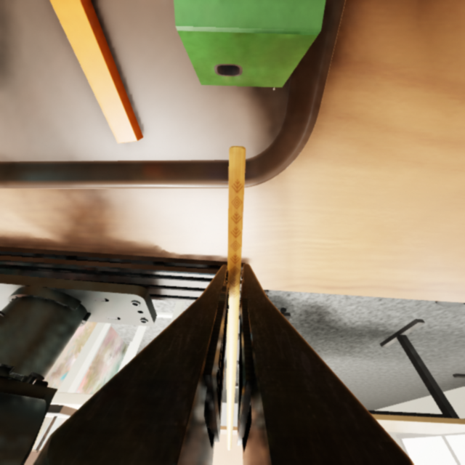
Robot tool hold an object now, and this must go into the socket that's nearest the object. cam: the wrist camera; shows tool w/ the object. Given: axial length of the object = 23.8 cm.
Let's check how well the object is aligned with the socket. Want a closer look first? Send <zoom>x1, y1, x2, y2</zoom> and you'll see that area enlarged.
<zoom>130, 40, 330, 240</zoom>
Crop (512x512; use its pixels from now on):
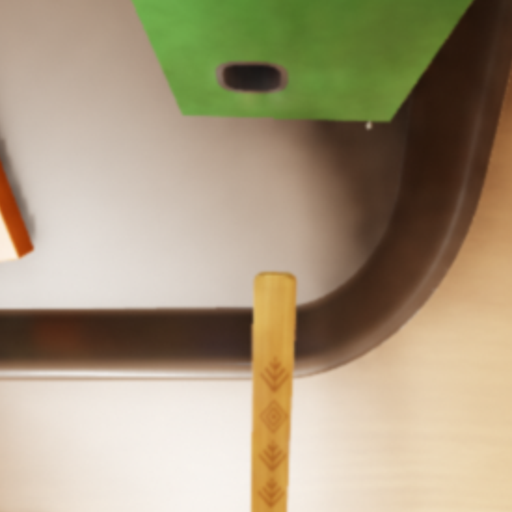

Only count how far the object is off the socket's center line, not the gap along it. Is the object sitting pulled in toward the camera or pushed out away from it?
Pushed out away from the camera, 4.1 mm.

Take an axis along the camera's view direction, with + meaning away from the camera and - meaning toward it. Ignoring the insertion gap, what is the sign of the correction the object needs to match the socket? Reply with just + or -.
-
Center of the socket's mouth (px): (252,78)
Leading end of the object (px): (275,273)
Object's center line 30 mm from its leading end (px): (270,454)
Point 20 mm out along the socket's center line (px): (249,247)

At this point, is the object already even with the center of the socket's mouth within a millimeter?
No
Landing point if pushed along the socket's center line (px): (281,92)
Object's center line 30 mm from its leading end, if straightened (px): (269,453)
